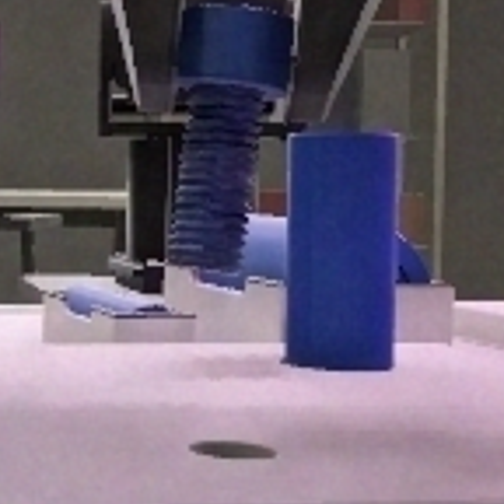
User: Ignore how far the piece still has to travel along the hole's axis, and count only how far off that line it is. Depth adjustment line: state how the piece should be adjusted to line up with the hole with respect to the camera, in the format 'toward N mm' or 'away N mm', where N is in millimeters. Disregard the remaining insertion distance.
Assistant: toward 3.0 mm

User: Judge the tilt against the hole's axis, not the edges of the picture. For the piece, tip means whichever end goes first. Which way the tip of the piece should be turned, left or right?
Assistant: It should be turned to the right.

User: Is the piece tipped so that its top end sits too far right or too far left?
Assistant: right

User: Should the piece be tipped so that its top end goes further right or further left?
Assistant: left

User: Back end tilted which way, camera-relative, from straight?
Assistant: Away from the camera.

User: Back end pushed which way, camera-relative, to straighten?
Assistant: Toward the camera.

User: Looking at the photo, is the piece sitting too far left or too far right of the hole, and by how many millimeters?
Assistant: Too far left, 3.4 mm
